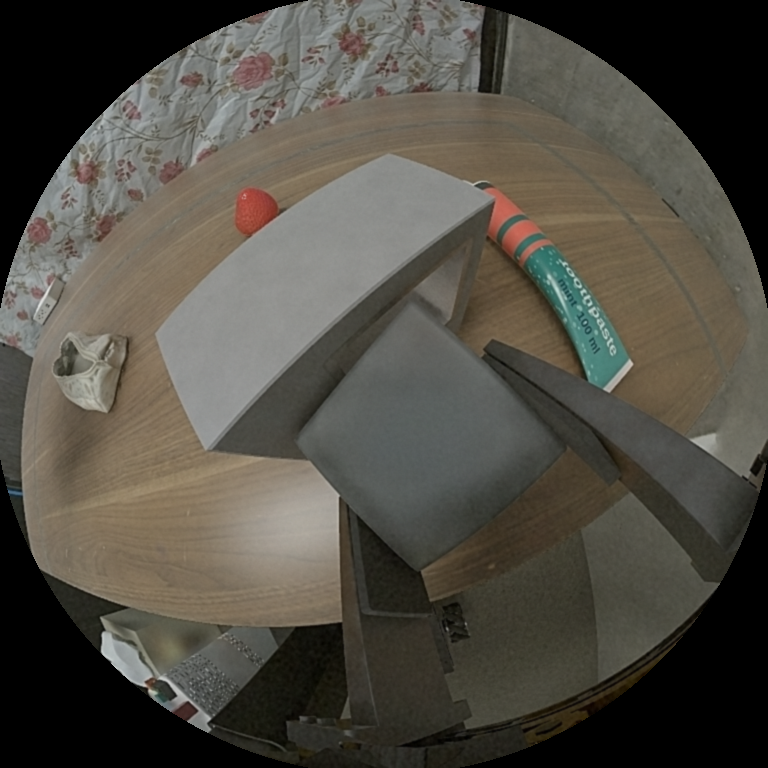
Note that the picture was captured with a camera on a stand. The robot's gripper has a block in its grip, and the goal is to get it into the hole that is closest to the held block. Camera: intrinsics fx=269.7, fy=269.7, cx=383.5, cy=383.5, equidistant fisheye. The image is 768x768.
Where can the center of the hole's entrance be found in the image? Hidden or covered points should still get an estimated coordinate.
(410,332)
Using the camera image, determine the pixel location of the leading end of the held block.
(375,378)
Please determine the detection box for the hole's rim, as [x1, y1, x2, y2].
[334, 244, 467, 402]
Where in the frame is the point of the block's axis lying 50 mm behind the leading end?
(477,479)
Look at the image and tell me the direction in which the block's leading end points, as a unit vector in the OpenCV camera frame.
[-0.69, -0.68, 0.25]
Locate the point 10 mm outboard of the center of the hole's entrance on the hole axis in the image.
(430,349)
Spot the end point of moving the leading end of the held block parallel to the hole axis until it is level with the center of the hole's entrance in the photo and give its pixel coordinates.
(370,373)
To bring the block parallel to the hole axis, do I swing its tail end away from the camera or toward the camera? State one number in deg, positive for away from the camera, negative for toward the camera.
-1
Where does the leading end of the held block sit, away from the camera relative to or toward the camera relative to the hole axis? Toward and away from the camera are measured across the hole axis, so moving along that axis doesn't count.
toward
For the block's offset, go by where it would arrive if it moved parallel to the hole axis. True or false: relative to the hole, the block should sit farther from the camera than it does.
True
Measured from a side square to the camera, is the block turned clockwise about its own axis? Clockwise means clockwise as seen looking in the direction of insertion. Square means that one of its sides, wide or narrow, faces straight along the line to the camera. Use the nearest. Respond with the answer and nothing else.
no
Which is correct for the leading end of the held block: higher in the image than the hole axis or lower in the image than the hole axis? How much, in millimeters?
lower, 21 mm
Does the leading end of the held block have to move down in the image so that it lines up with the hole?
no
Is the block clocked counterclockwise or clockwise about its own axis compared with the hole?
counterclockwise
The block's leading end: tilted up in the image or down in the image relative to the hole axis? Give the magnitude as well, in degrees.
up, 1 deg
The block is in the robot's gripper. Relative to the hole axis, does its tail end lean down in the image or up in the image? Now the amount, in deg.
down, 1 deg
